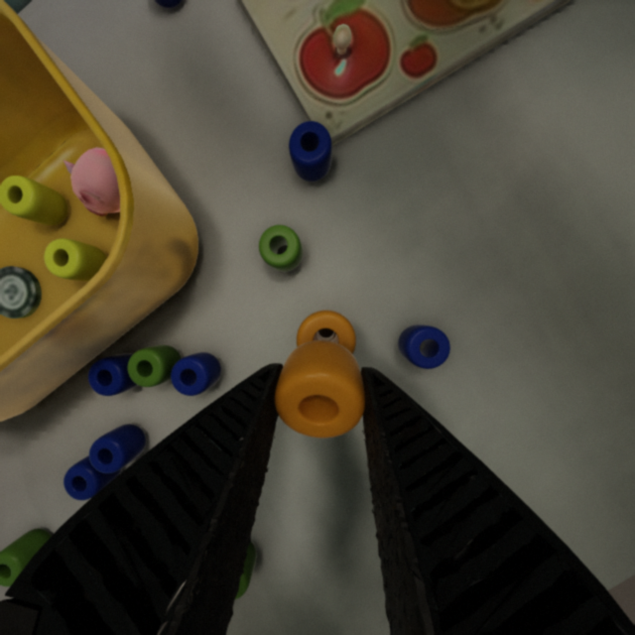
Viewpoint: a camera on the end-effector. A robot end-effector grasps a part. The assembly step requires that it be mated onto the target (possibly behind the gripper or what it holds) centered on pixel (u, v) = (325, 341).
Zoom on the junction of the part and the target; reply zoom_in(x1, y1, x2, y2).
zoom_in(230, 260, 420, 450)
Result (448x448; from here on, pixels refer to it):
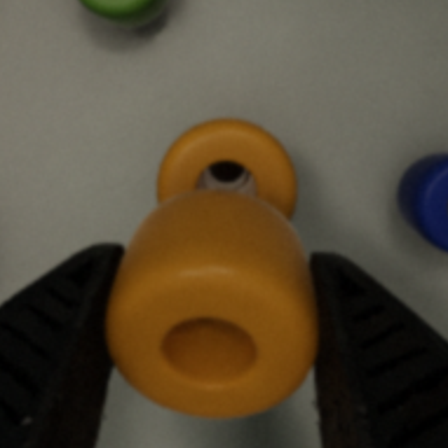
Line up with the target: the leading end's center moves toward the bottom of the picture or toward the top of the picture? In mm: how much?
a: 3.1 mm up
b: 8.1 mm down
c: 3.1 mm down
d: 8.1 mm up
d
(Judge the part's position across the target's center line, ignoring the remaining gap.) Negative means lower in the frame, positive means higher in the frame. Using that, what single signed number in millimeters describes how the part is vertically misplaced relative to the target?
-8.1 mm
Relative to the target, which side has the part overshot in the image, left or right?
Left
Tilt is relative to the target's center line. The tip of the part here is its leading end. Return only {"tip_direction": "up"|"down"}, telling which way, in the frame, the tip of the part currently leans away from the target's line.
{"tip_direction": "up"}
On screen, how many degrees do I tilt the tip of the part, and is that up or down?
22°, down
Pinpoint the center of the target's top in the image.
(226, 191)
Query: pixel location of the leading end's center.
(217, 254)
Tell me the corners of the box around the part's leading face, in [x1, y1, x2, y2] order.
[135, 183, 300, 316]
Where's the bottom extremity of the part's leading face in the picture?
(218, 316)
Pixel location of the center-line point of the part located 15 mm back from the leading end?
(211, 328)
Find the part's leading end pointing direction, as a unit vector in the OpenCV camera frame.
[0.07, -0.41, 0.91]
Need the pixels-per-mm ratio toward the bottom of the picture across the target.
5.3
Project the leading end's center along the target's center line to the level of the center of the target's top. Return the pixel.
(219, 234)
